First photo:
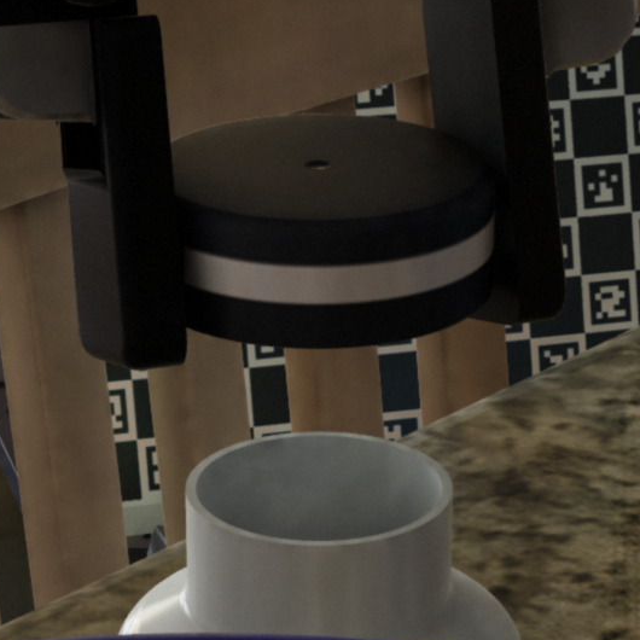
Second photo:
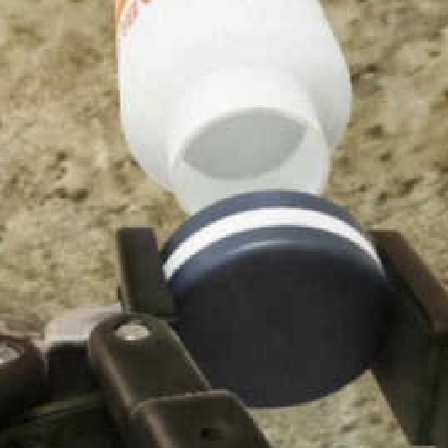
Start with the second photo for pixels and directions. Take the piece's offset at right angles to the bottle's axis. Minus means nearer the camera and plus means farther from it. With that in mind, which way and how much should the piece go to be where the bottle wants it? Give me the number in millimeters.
-2.7 mm
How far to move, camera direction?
2.7 mm toward the camera.
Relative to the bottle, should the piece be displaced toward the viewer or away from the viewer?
Toward the viewer
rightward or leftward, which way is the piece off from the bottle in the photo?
leftward
